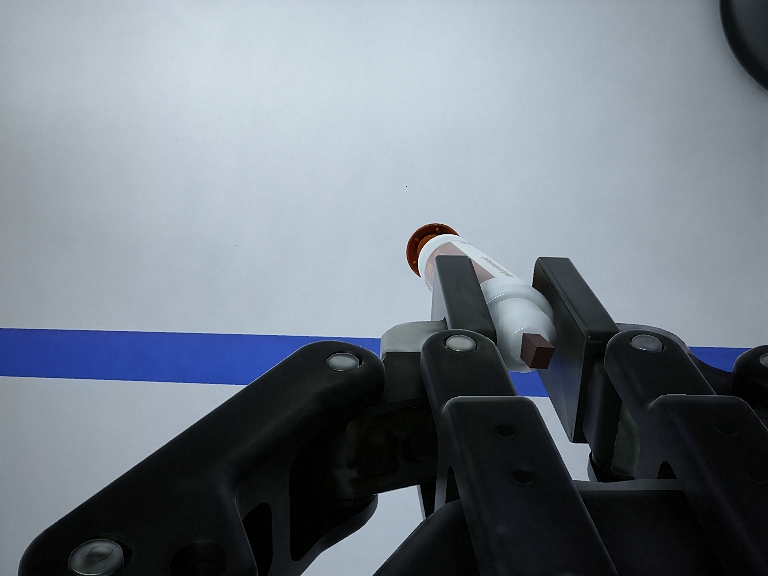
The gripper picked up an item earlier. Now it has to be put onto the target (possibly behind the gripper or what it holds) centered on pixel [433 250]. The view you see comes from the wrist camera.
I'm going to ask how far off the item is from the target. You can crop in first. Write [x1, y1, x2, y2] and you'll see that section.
[390, 200, 510, 320]
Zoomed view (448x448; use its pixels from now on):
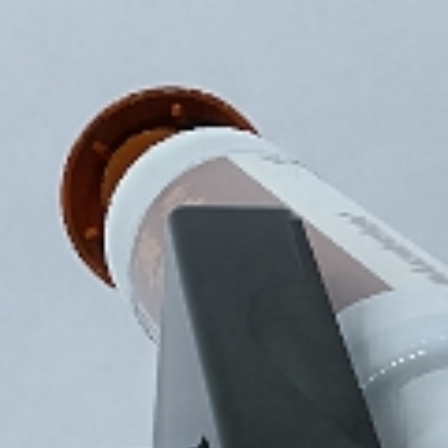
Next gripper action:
Swing the item's back end 13° left and 13° up in the image, pivoting on its leading end. Move the item 5 mm left and 4 mm up in the image. Then push it straight on.
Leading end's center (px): [212, 235]
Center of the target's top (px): [161, 188]
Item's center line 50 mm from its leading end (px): [321, 344]
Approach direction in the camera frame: [0.17, 0.05, 0.98]
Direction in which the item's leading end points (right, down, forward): [-0.06, -0.17, 0.98]
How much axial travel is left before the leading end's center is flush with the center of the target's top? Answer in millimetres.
Unclear when looking along the axis: probably 0 to 14 mm. A side view would settle it.
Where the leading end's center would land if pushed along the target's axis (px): [217, 240]
